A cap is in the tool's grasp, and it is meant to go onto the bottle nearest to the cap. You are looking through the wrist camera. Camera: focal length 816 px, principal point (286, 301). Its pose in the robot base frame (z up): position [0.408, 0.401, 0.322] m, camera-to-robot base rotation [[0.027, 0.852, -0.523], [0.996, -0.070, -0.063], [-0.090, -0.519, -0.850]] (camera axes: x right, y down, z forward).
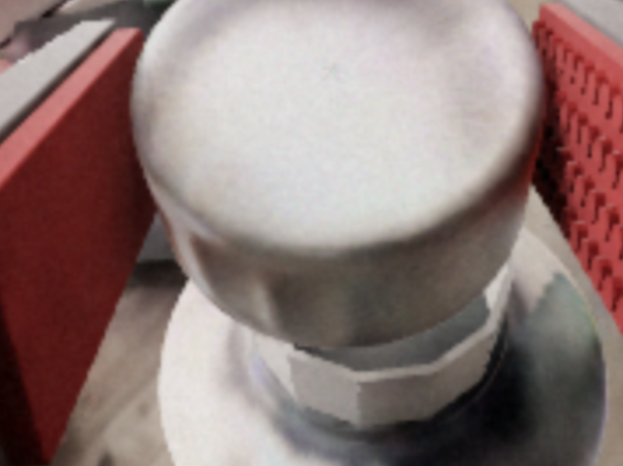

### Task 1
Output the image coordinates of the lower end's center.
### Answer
(341, 186)
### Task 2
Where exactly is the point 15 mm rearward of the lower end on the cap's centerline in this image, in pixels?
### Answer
(338, 113)
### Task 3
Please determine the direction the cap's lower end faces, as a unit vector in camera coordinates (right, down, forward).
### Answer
[0.08, 0.45, 0.89]
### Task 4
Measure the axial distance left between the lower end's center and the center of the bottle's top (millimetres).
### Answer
19 mm
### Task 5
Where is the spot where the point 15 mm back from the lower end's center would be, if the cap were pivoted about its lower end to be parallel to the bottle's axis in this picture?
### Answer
(336, 106)
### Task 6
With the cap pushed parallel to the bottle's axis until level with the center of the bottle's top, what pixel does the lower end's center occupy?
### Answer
(345, 265)
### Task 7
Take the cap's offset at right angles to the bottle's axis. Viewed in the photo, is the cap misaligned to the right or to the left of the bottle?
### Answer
Left
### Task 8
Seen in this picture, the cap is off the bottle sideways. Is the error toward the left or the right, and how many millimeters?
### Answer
Toward the left, 5 mm
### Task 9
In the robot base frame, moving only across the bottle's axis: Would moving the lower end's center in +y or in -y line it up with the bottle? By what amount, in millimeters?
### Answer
+y, 5 mm
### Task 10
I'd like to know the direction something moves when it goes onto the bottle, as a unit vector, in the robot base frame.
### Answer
[0.00, 0.00, -1.00]
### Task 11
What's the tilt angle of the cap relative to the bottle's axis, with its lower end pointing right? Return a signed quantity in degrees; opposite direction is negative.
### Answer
-0.8
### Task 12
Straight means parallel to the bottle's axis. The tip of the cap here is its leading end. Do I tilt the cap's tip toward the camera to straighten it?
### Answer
Yes.
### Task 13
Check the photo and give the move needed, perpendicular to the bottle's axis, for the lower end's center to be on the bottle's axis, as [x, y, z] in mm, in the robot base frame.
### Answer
[-0.8, 4.7, 0.0]
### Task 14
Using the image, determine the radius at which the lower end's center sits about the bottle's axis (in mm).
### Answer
5 mm
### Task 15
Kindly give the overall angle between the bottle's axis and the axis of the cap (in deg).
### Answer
4.7°
